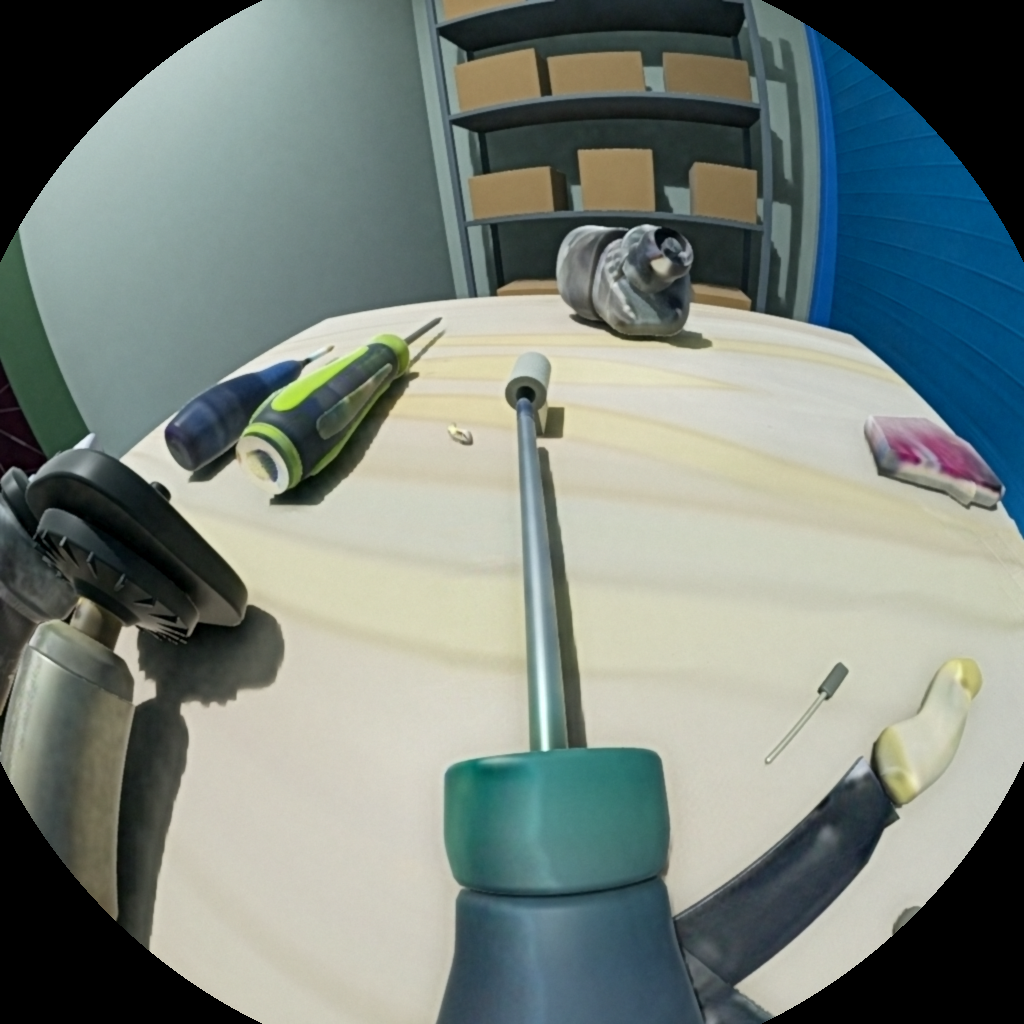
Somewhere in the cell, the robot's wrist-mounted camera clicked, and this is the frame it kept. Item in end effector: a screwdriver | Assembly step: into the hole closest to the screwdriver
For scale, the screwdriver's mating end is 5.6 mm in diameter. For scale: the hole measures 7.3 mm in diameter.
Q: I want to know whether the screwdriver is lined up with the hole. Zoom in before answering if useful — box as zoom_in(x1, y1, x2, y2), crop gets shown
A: zoom_in(470, 370, 570, 470)
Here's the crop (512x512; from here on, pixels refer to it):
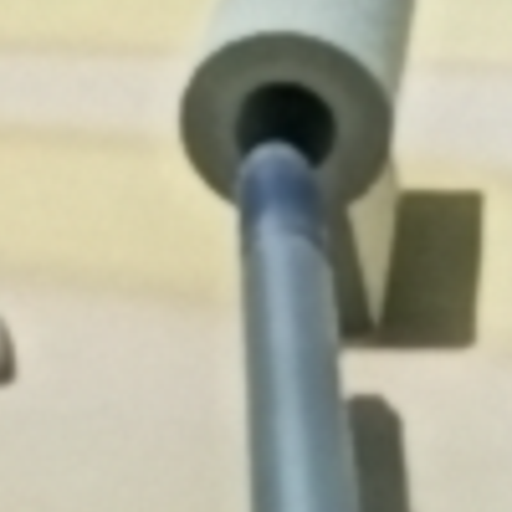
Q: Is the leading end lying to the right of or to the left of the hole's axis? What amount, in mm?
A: 0 mm
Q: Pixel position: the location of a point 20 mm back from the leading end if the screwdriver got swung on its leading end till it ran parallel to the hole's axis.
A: (231, 316)
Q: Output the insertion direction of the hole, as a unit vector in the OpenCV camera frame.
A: [0.15, -0.67, 0.73]
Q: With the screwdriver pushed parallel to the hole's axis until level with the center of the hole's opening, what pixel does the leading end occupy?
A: (285, 129)
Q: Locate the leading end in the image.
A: (274, 165)
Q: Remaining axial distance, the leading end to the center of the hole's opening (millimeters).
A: 6 mm
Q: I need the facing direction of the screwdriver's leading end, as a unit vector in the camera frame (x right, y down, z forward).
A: [-0.01, -0.67, 0.74]
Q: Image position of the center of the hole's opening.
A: (284, 128)
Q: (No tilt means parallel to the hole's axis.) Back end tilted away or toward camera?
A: toward
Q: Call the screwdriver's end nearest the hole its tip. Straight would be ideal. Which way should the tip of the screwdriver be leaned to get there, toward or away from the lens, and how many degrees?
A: Toward the lens, 3°
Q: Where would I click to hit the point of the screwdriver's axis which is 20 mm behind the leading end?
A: (287, 314)
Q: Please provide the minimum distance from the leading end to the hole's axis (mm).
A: 0
